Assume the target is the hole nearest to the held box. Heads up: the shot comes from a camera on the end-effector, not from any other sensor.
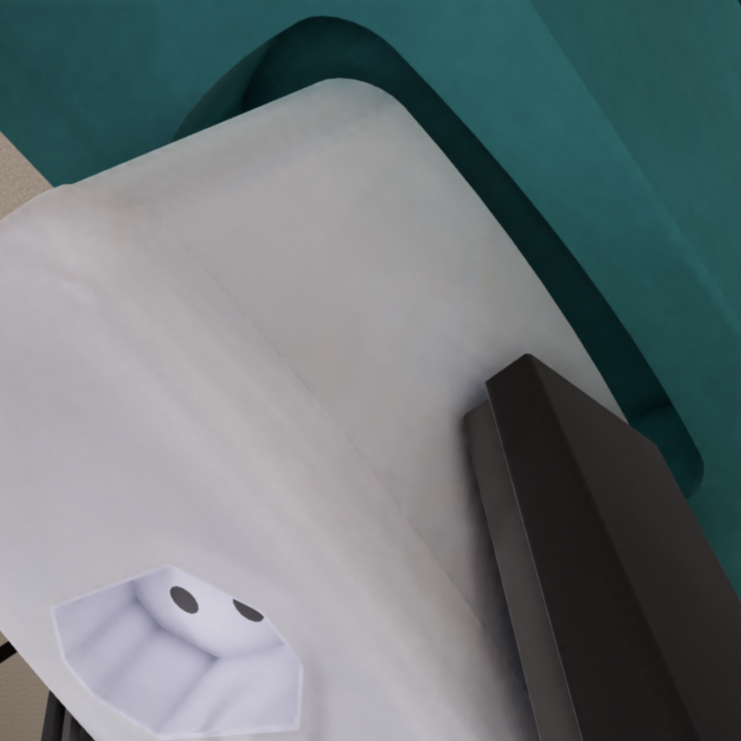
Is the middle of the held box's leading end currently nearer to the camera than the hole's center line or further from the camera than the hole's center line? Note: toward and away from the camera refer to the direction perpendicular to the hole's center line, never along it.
further
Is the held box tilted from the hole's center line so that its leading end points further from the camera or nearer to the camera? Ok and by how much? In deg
16.6 degrees further
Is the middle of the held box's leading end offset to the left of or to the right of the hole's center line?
right
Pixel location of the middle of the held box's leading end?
[383, 414]
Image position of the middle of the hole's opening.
[403, 330]
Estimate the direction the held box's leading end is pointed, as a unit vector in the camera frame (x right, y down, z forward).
[0.52, -0.53, 0.67]
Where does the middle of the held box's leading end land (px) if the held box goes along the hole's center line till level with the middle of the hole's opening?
[427, 351]
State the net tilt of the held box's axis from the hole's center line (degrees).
17.2
